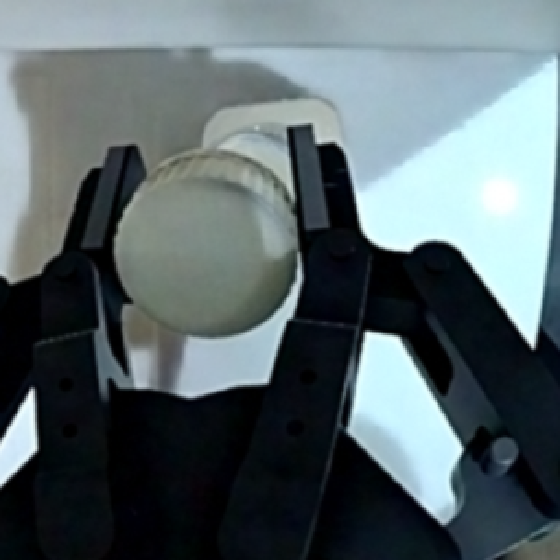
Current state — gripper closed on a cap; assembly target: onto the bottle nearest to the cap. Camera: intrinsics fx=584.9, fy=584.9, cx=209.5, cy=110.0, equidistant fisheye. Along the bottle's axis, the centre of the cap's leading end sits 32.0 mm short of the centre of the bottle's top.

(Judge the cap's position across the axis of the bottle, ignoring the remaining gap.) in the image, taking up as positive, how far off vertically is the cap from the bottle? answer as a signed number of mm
-2 mm

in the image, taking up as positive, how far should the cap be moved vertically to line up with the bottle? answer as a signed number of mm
+2 mm

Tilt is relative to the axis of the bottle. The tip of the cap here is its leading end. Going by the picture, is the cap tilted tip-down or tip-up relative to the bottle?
tip-up

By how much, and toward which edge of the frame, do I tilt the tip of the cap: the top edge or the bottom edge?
10.2° toward the bottom edge

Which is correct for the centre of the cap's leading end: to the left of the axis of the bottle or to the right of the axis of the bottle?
left

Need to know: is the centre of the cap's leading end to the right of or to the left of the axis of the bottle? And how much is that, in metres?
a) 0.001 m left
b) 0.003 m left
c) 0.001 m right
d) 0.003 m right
b
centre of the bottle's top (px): (248, 199)
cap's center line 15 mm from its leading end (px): (206, 256)
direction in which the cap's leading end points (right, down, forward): [0.12, -0.20, 0.97]
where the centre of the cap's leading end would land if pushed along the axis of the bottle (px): (236, 205)
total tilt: 11.5°
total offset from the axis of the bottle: 0.004 m
